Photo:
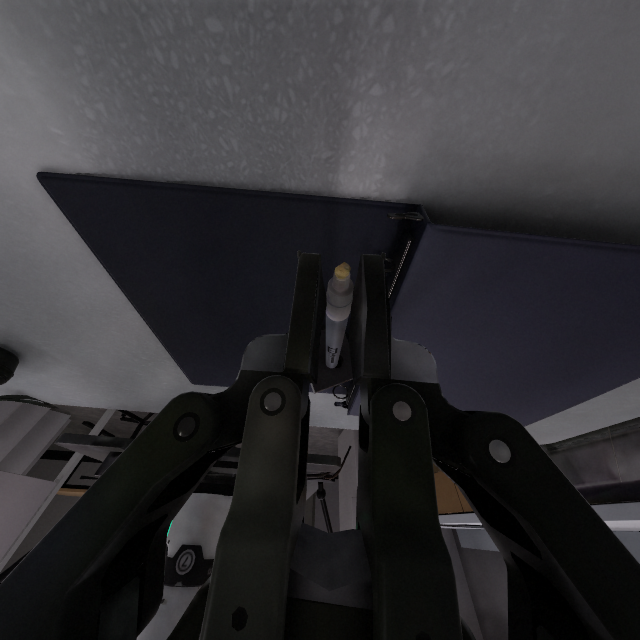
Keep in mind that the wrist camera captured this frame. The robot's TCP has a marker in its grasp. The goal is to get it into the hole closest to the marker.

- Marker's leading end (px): (331, 362)
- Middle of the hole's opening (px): (336, 360)
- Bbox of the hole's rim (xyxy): [329, 353, 343, 367]
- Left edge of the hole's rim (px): (329, 360)
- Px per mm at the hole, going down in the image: 1.1
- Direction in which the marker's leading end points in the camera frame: [0.02, 0.41, 0.91]
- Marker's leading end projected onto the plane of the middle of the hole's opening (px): (331, 362)

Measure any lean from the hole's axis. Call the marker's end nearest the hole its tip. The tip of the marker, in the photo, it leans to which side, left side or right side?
right

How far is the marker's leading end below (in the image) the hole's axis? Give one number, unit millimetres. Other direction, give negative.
1.8

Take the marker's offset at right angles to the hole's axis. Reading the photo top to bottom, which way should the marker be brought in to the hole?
Toward the top

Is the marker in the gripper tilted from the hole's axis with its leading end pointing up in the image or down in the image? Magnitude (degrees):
Down, 2°

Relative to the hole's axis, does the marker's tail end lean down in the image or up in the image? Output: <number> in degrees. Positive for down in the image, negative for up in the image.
-2
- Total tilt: 5°
